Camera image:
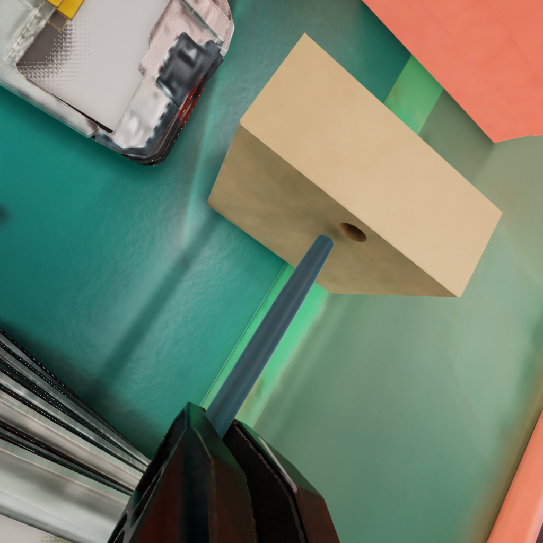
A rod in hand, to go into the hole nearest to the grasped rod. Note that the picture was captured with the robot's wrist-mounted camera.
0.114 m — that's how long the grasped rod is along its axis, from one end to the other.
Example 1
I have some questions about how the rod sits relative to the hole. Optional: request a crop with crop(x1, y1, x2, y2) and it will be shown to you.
crop(260, 180, 430, 350)
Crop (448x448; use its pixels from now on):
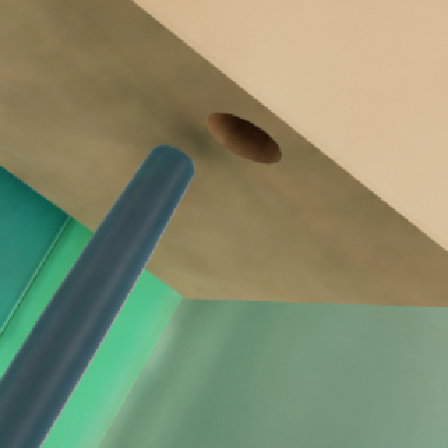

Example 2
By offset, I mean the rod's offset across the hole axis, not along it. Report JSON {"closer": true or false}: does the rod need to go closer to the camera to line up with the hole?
{"closer": true}

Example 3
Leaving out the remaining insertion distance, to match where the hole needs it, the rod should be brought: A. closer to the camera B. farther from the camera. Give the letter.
A

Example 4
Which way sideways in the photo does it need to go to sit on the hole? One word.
right

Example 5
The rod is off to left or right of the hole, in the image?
Left

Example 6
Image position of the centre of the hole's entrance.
(242, 138)

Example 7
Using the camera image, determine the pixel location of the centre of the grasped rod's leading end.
(177, 153)

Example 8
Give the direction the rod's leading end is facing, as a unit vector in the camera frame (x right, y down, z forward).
[0.52, -0.83, 0.20]

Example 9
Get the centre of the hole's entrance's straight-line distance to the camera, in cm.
9.2 cm

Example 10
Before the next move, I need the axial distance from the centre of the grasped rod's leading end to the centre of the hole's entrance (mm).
3 mm

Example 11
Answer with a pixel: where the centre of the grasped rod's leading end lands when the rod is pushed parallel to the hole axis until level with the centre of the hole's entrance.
(192, 129)

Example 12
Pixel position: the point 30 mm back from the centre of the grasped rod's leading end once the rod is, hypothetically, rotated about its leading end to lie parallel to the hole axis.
(26, 400)
